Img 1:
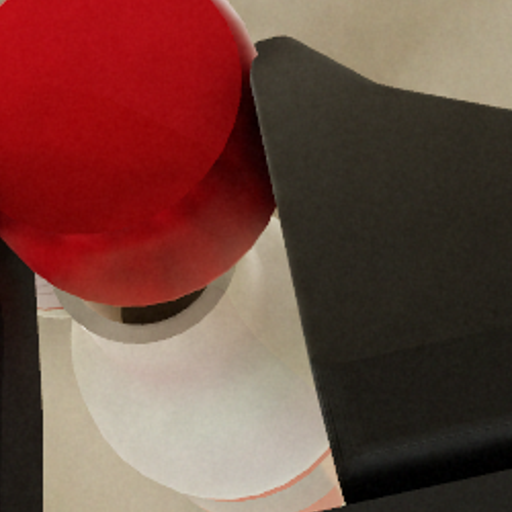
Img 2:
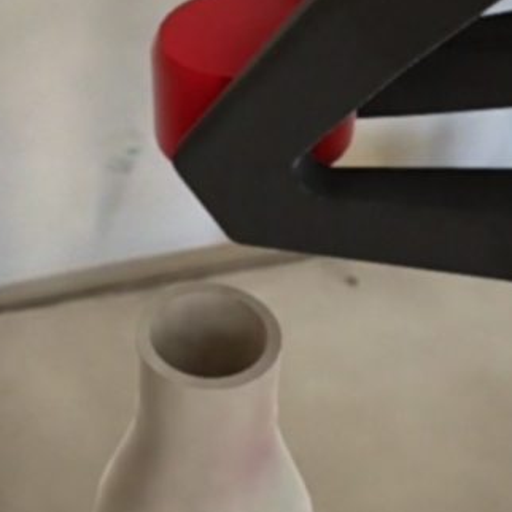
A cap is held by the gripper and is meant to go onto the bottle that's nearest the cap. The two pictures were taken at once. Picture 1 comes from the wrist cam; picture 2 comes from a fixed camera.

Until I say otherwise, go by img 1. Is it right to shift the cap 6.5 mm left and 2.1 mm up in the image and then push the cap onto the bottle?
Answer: Not yet. Tilt the cap's upper end 2.3 deg right, pivoting on its lower end. Then make that move, and guide it straight on.
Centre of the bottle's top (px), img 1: (141, 245)
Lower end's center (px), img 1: (139, 159)
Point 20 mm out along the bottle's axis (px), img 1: (100, 188)
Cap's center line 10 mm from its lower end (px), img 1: (108, 113)
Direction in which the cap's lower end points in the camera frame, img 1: [0.19, 0.42, 0.89]
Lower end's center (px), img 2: (251, 126)
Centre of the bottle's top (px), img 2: (207, 332)
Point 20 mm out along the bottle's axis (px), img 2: (211, 229)
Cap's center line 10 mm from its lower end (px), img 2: (251, 59)
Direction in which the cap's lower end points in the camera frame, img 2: [0.13, 0.79, 0.60]
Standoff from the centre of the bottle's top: 33.6 mm
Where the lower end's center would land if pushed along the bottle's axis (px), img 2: (240, 310)
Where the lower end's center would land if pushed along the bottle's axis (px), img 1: (201, 262)
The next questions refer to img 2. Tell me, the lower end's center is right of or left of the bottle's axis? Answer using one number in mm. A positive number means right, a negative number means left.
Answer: 4.6
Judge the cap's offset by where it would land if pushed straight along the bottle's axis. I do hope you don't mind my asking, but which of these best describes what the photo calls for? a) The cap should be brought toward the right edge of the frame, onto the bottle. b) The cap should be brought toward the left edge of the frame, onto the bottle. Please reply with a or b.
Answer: b
